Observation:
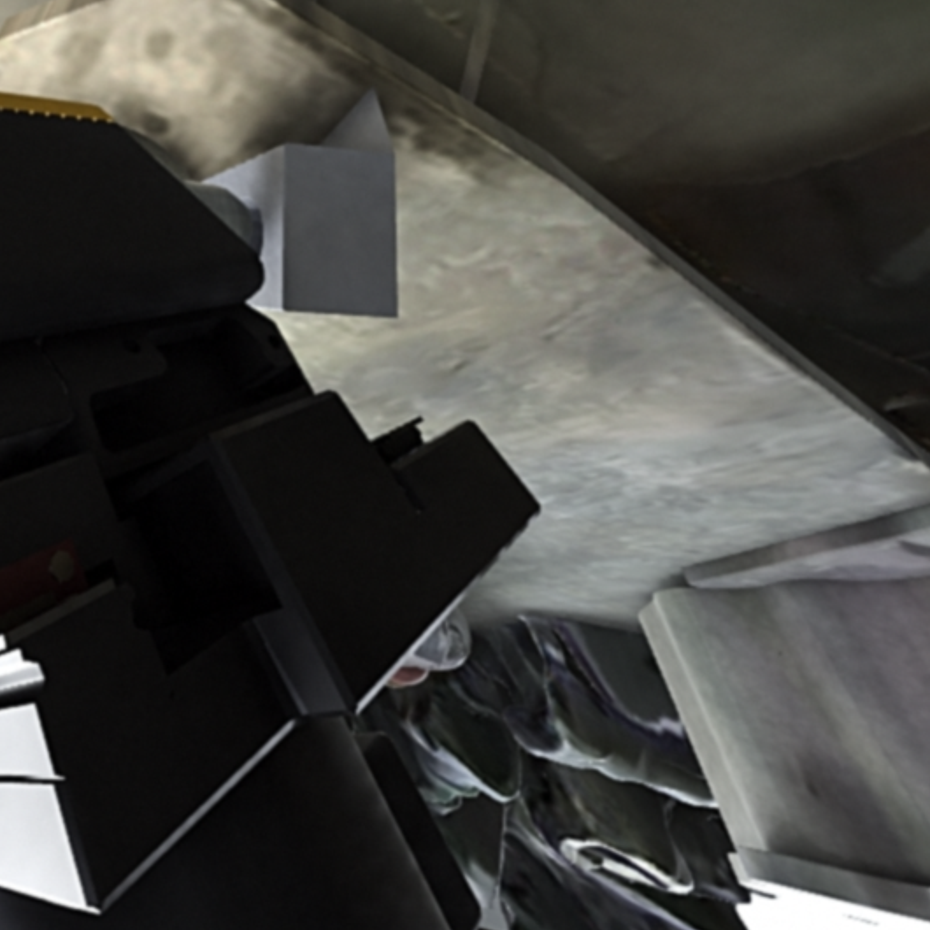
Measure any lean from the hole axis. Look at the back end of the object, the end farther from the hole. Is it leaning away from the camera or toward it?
Toward it

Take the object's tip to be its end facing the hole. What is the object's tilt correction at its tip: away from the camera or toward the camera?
The tip needs 24° toward the camera.

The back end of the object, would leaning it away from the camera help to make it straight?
Yes

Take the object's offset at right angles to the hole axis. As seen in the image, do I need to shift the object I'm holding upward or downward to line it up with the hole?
downward

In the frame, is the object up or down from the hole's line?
It's up from the line in the frame.

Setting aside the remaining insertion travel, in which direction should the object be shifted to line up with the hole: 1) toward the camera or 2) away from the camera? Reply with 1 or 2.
2

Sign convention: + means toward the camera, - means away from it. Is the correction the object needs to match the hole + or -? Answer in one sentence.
The correction is -.

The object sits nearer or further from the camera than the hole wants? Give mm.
Nearer, 4.8 mm.
